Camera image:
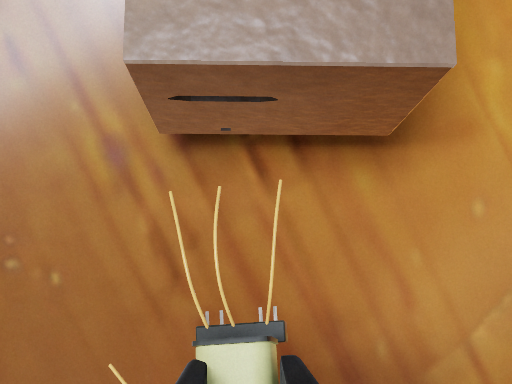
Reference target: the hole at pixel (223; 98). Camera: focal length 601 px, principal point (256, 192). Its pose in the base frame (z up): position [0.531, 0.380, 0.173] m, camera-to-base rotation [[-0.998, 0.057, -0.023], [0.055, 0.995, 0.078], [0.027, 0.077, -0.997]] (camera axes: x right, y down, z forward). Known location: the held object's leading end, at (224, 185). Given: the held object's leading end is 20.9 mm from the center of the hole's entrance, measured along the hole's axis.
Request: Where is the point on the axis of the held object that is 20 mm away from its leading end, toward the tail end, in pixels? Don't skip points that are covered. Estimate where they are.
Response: (229, 288)
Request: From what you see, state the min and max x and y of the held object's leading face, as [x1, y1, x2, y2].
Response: [170, 179, 279, 191]
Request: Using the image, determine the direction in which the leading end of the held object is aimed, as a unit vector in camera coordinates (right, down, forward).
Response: [-0.06, -0.95, 0.30]
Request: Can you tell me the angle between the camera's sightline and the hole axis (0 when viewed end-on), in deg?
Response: 72
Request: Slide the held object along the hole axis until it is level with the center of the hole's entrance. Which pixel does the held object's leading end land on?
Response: (225, 83)
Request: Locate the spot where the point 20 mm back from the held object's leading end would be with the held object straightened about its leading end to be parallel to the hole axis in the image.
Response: (223, 289)
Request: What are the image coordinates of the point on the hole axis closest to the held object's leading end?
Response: (222, 193)
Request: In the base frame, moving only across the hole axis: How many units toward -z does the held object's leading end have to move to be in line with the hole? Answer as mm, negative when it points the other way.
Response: +9.6
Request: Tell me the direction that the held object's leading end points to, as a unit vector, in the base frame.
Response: [-0.01, -0.93, -0.37]
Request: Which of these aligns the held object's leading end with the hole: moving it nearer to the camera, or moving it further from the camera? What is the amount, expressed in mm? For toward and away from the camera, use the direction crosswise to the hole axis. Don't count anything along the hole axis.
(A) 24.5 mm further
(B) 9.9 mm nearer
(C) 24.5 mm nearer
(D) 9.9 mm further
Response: D
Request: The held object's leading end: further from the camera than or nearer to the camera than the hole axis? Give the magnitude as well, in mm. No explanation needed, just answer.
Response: 9.9 mm nearer
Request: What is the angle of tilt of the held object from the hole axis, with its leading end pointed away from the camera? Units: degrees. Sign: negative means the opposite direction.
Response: +8
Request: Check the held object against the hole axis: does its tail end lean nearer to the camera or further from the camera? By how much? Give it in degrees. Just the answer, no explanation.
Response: 8° nearer
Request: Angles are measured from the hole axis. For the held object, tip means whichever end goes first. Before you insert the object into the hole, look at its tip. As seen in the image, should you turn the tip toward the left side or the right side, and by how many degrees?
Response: The right side, 3 degrees
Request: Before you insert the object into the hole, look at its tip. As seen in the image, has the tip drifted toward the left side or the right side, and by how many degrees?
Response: The left side, 3 degrees
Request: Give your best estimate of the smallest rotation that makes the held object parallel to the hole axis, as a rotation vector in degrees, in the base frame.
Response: [-8, 1, -3]
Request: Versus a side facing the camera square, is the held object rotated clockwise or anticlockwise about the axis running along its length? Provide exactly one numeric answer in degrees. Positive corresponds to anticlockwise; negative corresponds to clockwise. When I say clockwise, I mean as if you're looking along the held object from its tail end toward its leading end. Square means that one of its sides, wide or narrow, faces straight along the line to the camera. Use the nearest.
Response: +11
